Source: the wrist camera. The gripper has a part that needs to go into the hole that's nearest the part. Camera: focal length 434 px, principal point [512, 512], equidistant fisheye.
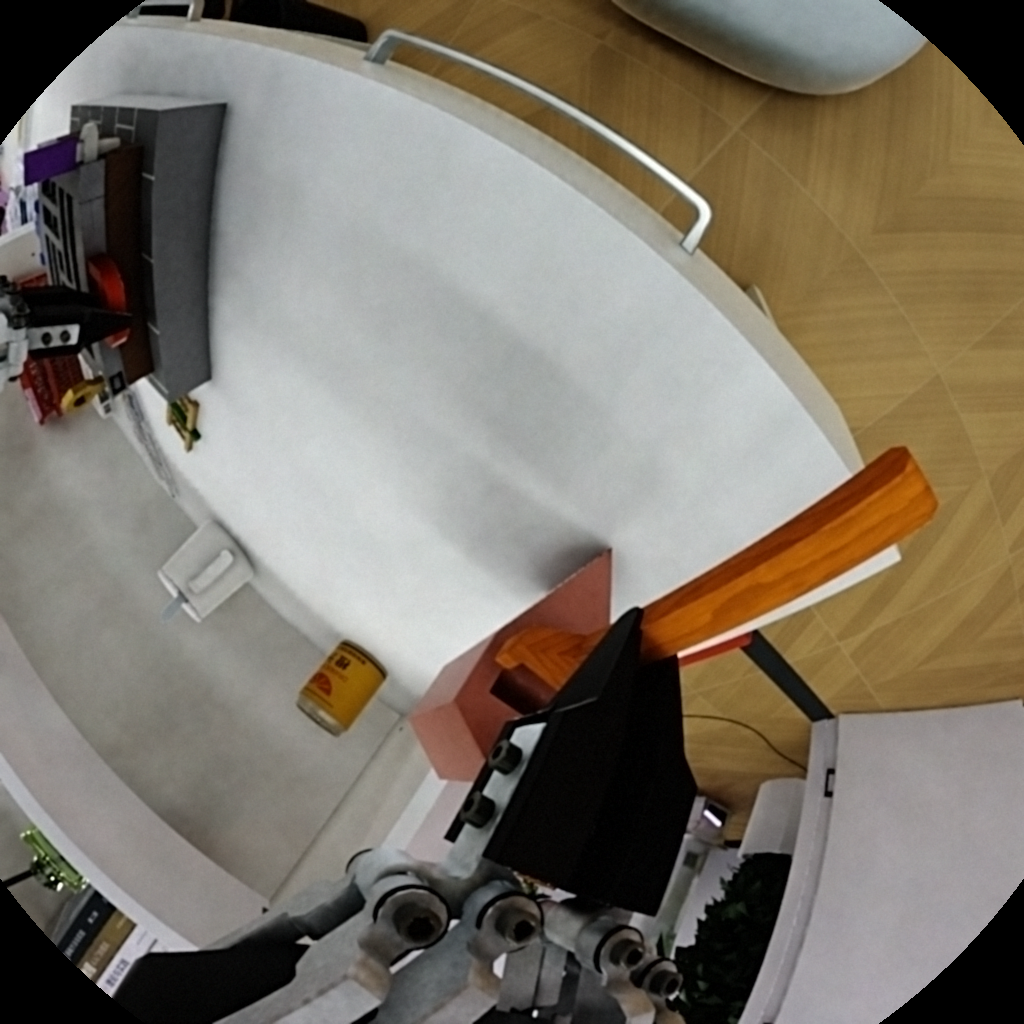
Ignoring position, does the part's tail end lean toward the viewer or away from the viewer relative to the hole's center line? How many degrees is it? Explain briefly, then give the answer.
Leading end at [538, 680]
50 mm back along its center line: [652, 633]
If it were straight, that would be at [653, 630]
The difference has a component of 1.9 px toward the viewer
At about 3.01 px/mm, that's 1.9 / 3.01 = 0.6 mm
Its tail end leans asin(0.6 / 50) = 1° that way, so its leading end points away from the viewer
Final answer: 1° toward

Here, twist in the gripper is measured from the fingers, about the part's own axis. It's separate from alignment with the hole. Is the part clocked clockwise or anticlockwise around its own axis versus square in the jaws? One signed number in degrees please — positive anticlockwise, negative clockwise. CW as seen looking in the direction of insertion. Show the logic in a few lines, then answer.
Across its leading end, its midline runs from [500, 649] to [574, 709]
Square in the fingers, that would run from [498, 652] to [576, 705]
So it's rolled about 5° clockwise
Final answer: -5

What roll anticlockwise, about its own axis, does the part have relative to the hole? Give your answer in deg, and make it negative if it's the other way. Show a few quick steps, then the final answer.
Across its leading end, its midline runs from [500, 649] to [574, 709]
Matched to the hole, that would run from [498, 651] to [576, 706]
So it's rolled about 4° clockwise
Final answer: -4

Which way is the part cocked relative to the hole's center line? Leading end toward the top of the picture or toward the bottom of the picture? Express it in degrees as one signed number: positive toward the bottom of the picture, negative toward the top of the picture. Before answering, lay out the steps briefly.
Leading end at [538, 680]
50 mm back along its center line: [652, 633]
If it were straight, that would be at [653, 630]
The difference has a component of 1.9 px toward the bottom of the picture
At about 4.48 px/mm, that's 1.9 / 4.48 = 0.4 mm
Its tail end leans asin(0.4 / 50) = 0° that way
Final answer: 0
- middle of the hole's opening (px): [537, 707]
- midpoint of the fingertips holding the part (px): [654, 615]
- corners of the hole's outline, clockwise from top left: [503, 666], [581, 720], [569, 745], [489, 692]
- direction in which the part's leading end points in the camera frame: [-0.45, 0.50, 0.74]
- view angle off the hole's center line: 31°
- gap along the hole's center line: 7.5 mm
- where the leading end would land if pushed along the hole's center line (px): [526, 685]
